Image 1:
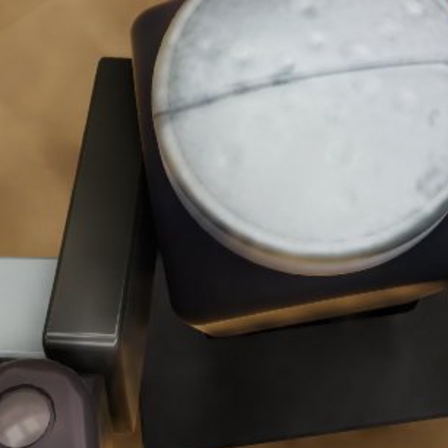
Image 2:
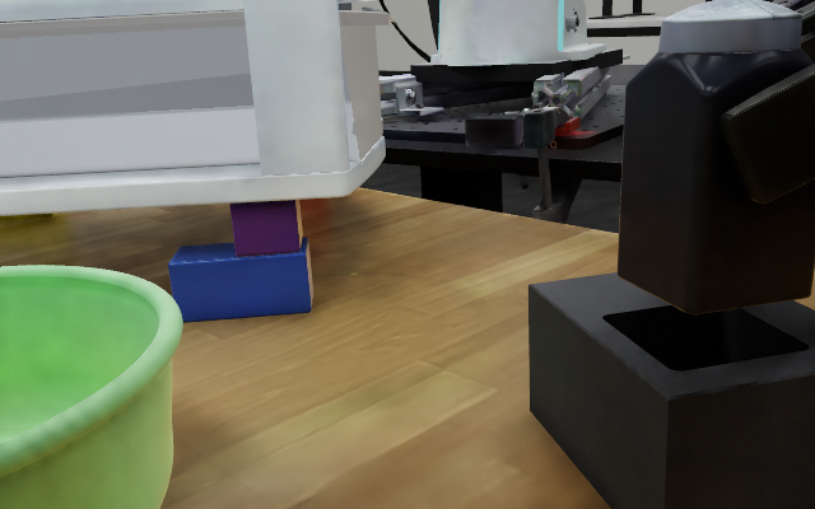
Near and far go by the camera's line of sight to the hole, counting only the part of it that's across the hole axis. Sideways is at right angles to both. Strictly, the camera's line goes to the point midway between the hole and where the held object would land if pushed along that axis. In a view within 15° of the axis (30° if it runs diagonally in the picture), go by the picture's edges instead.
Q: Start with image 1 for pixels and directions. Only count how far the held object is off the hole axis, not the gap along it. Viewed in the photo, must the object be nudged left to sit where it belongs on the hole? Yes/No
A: No
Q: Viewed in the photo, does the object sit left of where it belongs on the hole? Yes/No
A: Yes
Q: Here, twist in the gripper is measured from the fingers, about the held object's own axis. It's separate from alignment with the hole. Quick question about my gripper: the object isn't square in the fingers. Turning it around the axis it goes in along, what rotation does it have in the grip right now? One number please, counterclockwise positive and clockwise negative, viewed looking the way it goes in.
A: 13°
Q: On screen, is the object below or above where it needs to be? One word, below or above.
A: below
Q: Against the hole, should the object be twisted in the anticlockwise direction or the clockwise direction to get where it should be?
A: clockwise
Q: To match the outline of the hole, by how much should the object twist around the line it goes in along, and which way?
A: Clockwise, 3°.
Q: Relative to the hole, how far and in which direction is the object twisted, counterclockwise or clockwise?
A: It's twisted 3° counterclockwise.
